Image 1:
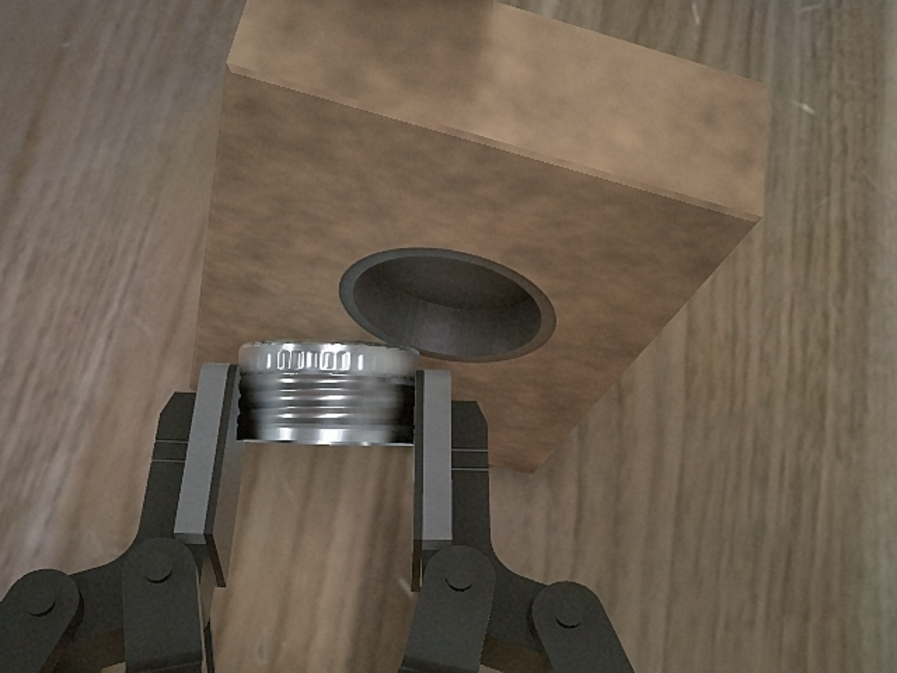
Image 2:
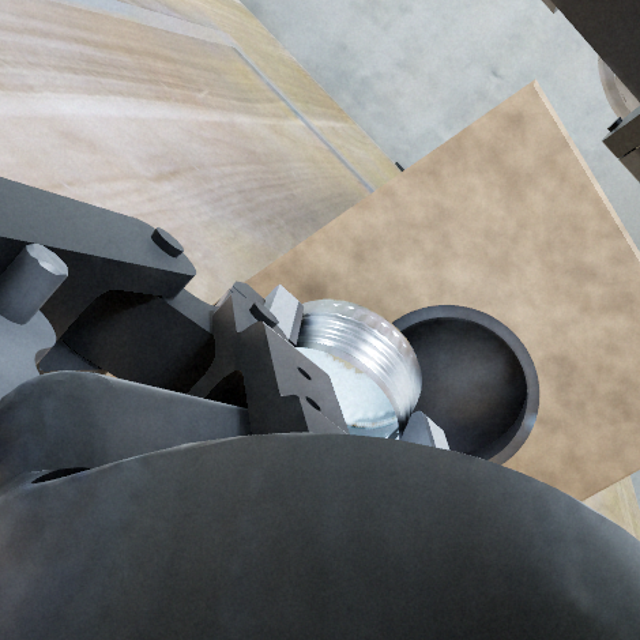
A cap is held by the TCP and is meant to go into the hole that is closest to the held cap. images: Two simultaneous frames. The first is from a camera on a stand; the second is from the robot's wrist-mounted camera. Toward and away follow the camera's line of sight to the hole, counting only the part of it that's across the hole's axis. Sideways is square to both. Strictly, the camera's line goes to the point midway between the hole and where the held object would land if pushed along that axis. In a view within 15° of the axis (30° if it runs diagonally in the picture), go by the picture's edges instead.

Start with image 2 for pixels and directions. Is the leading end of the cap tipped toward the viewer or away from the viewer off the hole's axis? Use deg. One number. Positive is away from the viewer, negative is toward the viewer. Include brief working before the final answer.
If it were straight, the cap would be seen about 19° from end-on
It's seen about 42° from end-on
Its back end leans 42 - 19 = 23° away from the viewer, so its leading end points toward the viewer
So: -23
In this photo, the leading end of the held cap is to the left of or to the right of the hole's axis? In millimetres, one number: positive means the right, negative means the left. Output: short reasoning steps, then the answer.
Leading end at (346, 365), hole at (447, 395)
Gap along the axis ≈ 7.3 mm
Pushed straight in, it lands at (352, 357)
Its miss has a component of 102.2 px to the left
Scale that way ≈ 4.36 px/mm
Offset = 102.2 / 4.36 = 23.4 mm
So: -23.4
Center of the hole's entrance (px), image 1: (446, 309)
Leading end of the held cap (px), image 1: (330, 348)
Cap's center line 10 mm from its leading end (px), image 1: (328, 399)
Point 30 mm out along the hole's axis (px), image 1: (419, 452)
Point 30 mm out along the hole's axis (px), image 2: (435, 438)
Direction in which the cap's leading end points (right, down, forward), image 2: [0.26, -0.63, 0.73]
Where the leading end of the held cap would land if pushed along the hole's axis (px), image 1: (337, 315)
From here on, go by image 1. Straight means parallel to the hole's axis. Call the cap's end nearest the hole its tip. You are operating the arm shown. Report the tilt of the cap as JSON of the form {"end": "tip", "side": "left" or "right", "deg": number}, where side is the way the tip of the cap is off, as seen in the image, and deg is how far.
{"end": "tip", "side": "left", "deg": 10}
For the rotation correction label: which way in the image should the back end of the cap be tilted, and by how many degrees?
Left, 10°
